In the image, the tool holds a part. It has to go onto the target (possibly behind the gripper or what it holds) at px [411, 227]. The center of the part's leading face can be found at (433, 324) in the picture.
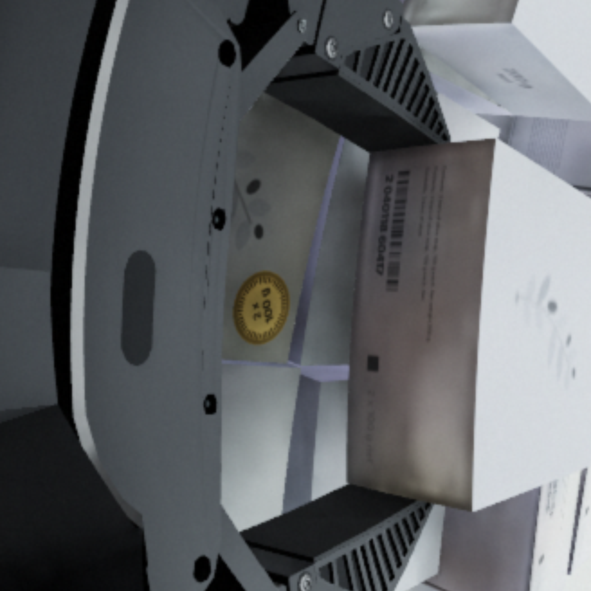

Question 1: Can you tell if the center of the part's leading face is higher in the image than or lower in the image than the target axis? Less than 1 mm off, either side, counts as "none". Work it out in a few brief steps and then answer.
Leading end at (433, 324), target at (411, 227)
Gap along the axis ≈ 15.7 mm
Pushed straight on, it lands at (401, 316)
Its miss has a component of 89.0 px toward the bottom of the picture
Scale that way ≈ 2.73 px/mm
Offset = 89.0 / 2.73 = 32.6 mm
So: lower

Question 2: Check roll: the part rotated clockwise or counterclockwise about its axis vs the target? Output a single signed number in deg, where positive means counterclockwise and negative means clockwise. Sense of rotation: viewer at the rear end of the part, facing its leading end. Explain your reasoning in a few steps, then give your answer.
Across its leading end, its midline runs from (427, 465) to (446, 185)
Matched to the target, that would run from (429, 465) to (444, 184)
So it's rolled about 1° clockwise
So: -1

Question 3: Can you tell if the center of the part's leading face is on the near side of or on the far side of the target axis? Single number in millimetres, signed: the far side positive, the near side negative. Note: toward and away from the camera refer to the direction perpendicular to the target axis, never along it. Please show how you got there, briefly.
Leading end at (433, 324), target at (411, 227)
Gap along the axis ≈ 15.7 mm
Pushed straight on, it lands at (401, 316)
Its miss has a component of 7.9 px to the far side
Scale that way ≈ 1.68 px/mm
Offset = 7.9 / 1.68 = 4.7 mm
So: 4.7

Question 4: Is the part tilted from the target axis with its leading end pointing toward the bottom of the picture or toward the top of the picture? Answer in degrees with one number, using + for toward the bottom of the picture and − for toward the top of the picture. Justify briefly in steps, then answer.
Leading end at (433, 324)
30 mm back along its center line: (505, 328)
If it were straight, that would be at (504, 342)
The difference has a component of 14.2 px toward the top of the picture
At about 2.97 px/mm, that's 14.2 / 2.97 = 4.8 mm
Its rear end leans asin(4.8 / 30) = 9° that way, so its leading end points toward the bottom of the picture
So: 9

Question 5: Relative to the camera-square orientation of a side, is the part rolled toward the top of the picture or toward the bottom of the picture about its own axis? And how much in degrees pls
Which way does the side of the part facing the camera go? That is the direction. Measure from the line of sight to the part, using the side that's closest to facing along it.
1° up

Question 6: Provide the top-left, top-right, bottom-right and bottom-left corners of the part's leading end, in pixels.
(369, 152), (503, 210), (488, 451), (346, 483)

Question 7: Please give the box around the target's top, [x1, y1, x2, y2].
[299, 49, 500, 366]

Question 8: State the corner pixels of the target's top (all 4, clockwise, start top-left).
(369, 49), (500, 128), (452, 363), (299, 366)
